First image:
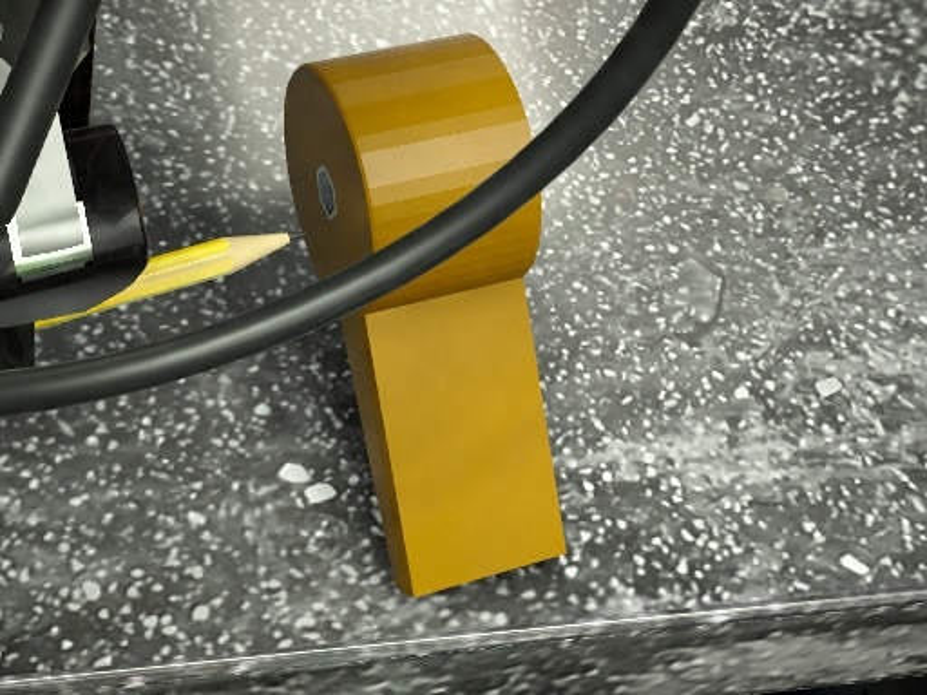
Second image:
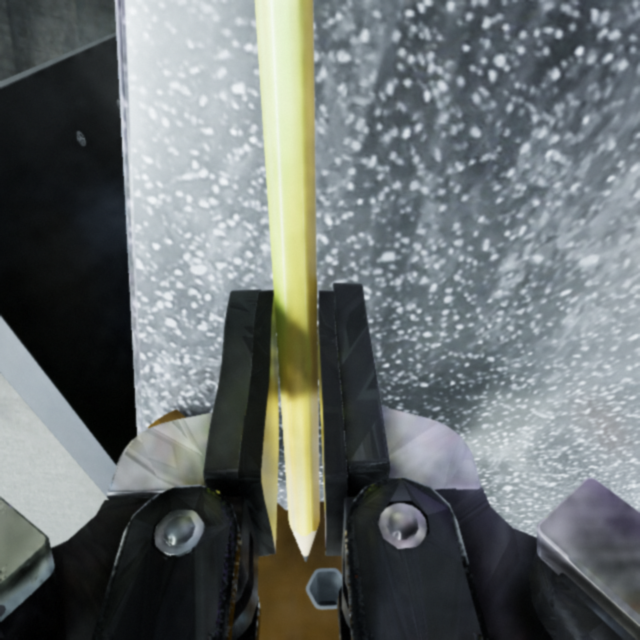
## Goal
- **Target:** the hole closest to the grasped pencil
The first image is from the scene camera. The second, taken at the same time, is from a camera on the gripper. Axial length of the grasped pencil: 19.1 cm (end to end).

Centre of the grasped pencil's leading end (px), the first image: x=305, y=233
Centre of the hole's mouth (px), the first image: x=326, y=192
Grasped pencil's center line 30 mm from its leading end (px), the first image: x=155, y=276
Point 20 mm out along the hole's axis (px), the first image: x=227, y=213
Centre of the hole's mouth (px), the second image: x=327, y=588
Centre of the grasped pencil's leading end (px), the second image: x=305, y=560
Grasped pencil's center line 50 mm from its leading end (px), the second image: x=300, y=414
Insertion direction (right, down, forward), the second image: [0.02, 0.79, 0.61]
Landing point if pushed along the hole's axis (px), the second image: x=306, y=571
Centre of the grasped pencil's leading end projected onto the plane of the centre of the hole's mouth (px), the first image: x=334, y=226

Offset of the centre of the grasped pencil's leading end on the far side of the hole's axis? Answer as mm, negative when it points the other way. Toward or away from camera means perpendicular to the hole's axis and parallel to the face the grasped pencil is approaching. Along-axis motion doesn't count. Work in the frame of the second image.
+4

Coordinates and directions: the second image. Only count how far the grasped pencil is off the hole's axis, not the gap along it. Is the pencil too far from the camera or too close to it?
Too far from the camera, by 4 mm.

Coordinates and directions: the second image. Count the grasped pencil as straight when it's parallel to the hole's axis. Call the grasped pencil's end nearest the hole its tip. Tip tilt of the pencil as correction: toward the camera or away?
As correction, the tip should be tilted 6° away from the camera.

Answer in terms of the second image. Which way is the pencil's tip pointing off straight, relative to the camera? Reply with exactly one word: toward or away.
toward

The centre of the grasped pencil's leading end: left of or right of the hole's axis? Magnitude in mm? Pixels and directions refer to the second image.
Left, 5 mm
